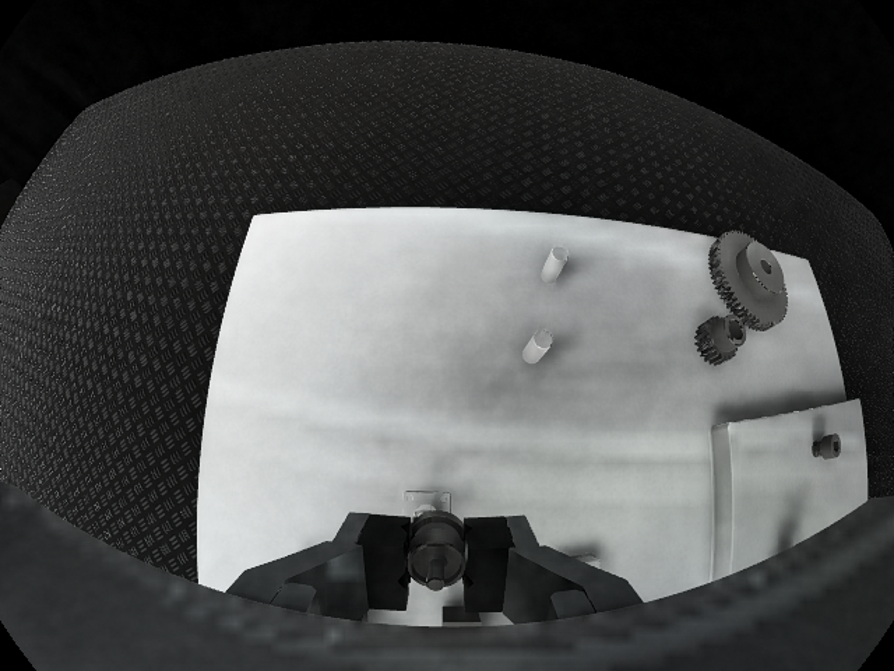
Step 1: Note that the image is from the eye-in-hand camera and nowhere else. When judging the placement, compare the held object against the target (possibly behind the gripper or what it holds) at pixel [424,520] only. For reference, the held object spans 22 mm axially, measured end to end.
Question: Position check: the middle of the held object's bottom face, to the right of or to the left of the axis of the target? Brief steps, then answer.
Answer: Leading end at (437, 534), target at (424, 520)
Gap along the axis ≈ 27.6 mm
Pushed straight on, it lands at (438, 519)
Its miss has a component of 13.6 px right
Scale that way ≈ 3.04 px/mm
Offset = 13.6 / 3.04 = 4.5 mm
So: right

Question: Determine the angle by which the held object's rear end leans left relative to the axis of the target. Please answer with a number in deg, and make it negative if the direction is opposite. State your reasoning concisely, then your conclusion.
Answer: Leading end at (437, 534)
20 mm back along its center line: (435, 579)
If it were straight, that would be at (436, 550)
The difference has a component of 1.3 px left
At about 4.88 px/mm, that's 1.3 / 4.88 = 0.3 mm
Its rear end leans asin(0.3 / 20) = 1° that way, so its leading end points right
So: +1

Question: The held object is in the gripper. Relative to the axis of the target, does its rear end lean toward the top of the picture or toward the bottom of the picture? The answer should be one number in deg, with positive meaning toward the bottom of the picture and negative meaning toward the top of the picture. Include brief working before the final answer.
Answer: Leading end at (437, 534)
20 mm back along its center line: (435, 579)
If it were straight, that would be at (436, 550)
The difference has a component of 29.6 px toward the bottom of the picture
At about 4.41 px/mm, that's 29.6 / 4.41 = 6.7 mm
Its rear end leans asin(6.7 / 20) = 20° that way, so its leading end points toward the top of the picture
So: +20
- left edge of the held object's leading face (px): (408, 533)
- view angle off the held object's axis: 30 degrees
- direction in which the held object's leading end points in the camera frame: [0.00, 0.02, 1.00]
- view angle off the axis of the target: 9 degrees
